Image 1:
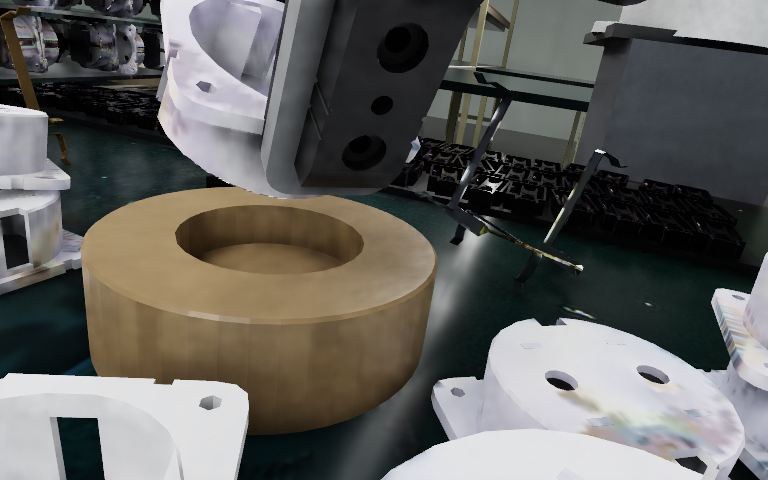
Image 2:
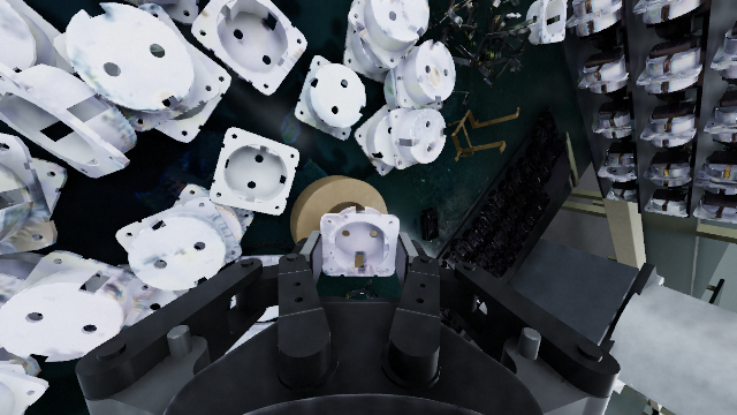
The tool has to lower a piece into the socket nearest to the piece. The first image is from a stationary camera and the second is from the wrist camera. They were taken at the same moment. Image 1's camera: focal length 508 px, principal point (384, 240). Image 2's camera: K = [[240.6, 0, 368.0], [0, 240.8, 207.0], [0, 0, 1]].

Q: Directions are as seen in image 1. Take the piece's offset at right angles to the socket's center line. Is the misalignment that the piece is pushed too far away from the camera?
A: No

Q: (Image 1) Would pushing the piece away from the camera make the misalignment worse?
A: No

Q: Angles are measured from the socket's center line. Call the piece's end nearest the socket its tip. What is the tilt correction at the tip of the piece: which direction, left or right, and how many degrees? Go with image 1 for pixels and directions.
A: Right, 16°

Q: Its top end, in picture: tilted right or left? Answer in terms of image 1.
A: right

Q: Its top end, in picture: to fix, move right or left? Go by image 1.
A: left

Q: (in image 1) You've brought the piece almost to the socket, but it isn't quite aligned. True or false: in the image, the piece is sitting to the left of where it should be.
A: True

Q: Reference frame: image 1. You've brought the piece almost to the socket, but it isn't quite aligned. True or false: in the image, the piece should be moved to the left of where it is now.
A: False

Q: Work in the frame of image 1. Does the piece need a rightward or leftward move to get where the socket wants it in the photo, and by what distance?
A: Rightward, 3.8 mm

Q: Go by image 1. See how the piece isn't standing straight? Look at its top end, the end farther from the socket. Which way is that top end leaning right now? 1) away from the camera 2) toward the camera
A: 2

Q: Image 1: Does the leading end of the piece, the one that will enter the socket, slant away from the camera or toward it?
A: away

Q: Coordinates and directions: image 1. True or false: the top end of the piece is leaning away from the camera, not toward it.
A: False
